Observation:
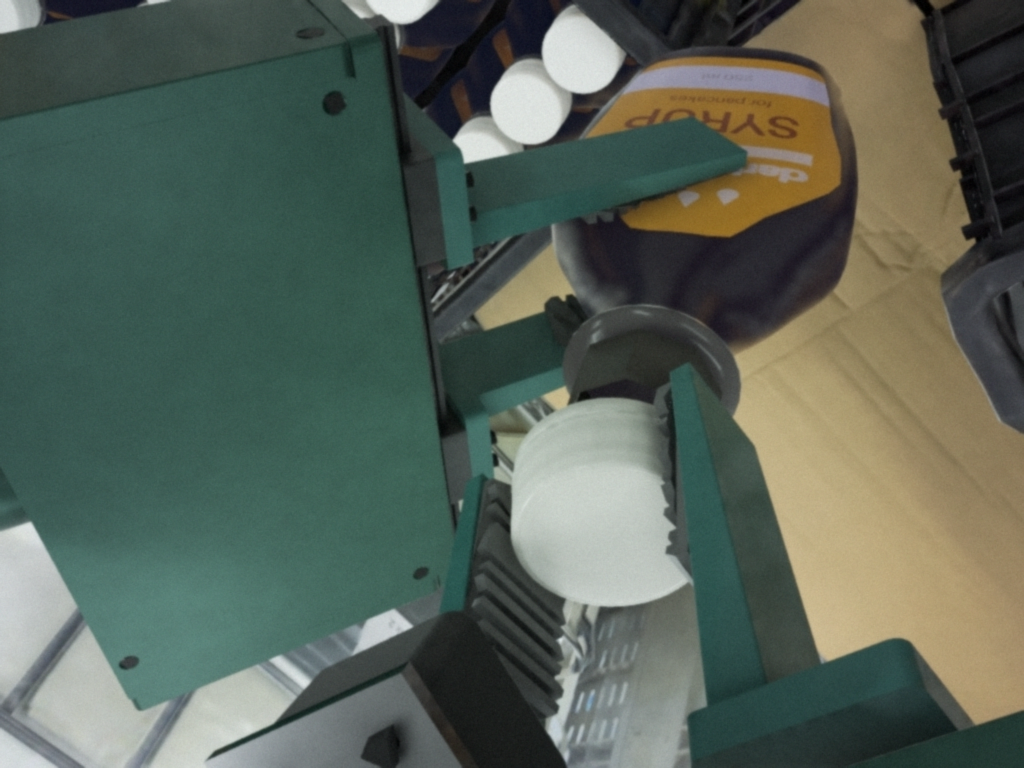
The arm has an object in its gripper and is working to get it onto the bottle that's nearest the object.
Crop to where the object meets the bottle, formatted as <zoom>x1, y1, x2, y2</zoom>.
<zoom>420, 280, 750, 610</zoom>
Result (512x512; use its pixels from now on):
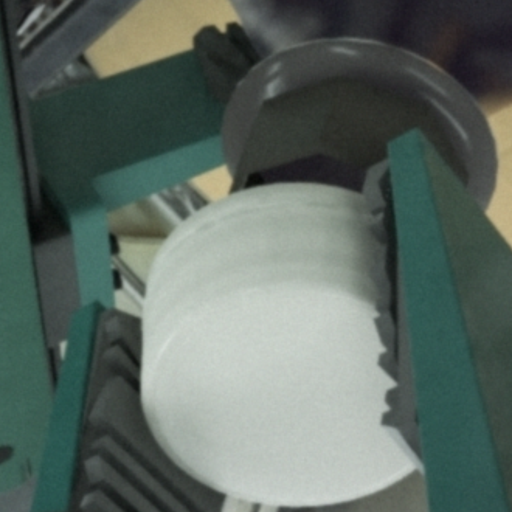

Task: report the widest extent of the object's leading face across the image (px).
296 px

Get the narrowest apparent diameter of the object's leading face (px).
221 px

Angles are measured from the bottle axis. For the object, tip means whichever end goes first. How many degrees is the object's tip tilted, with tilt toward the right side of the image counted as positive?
-13.9°

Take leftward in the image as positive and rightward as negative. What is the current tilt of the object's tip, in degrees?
13.9°

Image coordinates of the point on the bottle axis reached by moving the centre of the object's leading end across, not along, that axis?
(310, 304)

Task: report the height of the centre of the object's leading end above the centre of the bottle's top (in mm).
12.2 mm

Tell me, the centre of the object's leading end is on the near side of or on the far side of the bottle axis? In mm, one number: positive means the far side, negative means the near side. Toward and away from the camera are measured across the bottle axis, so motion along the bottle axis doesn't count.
-0.1

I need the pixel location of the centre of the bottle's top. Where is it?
(331, 239)

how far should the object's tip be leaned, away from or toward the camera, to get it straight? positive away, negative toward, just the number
-6.8°

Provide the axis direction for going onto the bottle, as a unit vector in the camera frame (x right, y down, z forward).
[0.30, -0.62, 0.72]

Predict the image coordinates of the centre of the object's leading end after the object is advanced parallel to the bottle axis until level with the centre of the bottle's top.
(315, 233)

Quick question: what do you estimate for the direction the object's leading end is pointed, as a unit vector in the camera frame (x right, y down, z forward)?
[0.05, -0.59, 0.80]

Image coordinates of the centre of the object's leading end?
(293, 297)
